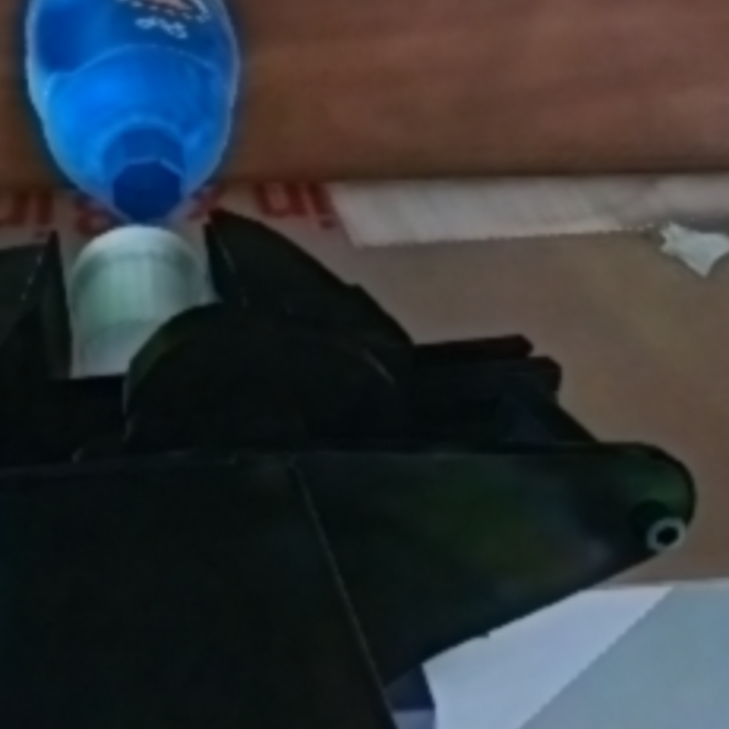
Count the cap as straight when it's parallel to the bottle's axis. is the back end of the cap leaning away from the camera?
no

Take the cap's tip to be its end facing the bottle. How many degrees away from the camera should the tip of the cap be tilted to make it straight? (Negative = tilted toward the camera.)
-5.4°

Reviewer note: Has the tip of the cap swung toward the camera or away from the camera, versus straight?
The tip has swung 5.4° away from the camera.

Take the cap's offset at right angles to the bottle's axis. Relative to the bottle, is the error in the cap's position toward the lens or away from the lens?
Toward the lens

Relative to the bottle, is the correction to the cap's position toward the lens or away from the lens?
Away from the lens

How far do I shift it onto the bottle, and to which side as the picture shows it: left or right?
3.5 mm to the right

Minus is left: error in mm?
-3.5 mm
